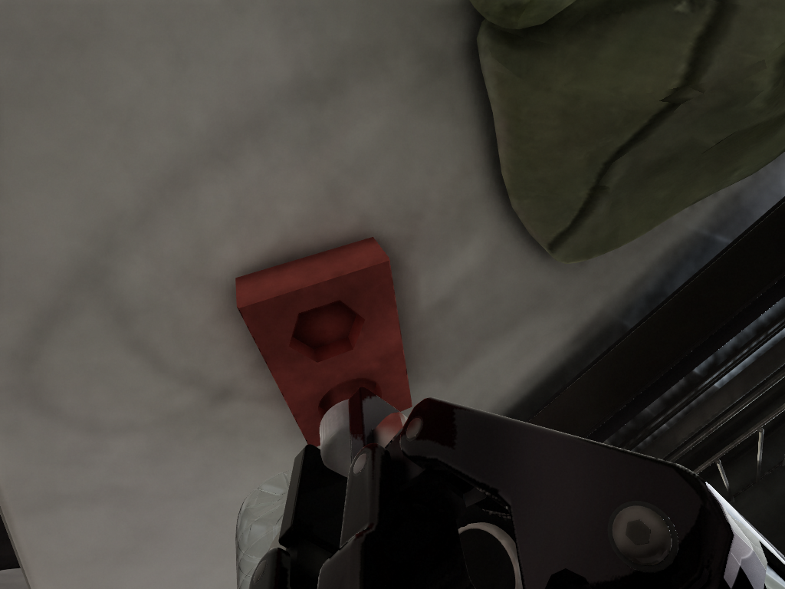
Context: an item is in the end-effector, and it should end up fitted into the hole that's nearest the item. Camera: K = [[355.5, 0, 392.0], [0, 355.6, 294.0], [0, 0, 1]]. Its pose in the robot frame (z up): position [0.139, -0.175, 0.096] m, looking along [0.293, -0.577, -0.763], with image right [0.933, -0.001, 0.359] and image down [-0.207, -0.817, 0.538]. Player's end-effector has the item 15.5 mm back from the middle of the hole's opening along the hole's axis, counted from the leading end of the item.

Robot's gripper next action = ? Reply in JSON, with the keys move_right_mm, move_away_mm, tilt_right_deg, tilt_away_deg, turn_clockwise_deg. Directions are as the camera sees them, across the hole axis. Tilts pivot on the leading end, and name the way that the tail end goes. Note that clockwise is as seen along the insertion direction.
{"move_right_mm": 1.8, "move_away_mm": 5.1, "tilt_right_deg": 7, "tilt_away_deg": 15, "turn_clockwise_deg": 0}
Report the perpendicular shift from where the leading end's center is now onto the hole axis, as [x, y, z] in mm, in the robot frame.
[2.5, -4.8, 0.0]
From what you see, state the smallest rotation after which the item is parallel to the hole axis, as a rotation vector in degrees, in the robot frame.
[14, 9, 0]
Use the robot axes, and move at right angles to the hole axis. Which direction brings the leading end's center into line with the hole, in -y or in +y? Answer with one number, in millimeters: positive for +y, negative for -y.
-4.8
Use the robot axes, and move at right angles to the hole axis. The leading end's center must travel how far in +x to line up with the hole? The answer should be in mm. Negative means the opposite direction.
+2.5
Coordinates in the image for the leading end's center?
(354, 426)
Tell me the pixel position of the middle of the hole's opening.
(351, 402)
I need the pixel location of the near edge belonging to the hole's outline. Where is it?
(343, 381)
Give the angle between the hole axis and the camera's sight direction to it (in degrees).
52
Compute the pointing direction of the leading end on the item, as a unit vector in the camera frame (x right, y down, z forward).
[-0.20, -0.36, 0.91]
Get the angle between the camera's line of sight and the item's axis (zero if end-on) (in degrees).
42
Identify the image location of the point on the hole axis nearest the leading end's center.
(361, 432)
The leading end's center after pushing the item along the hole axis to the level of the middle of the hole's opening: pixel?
(344, 397)
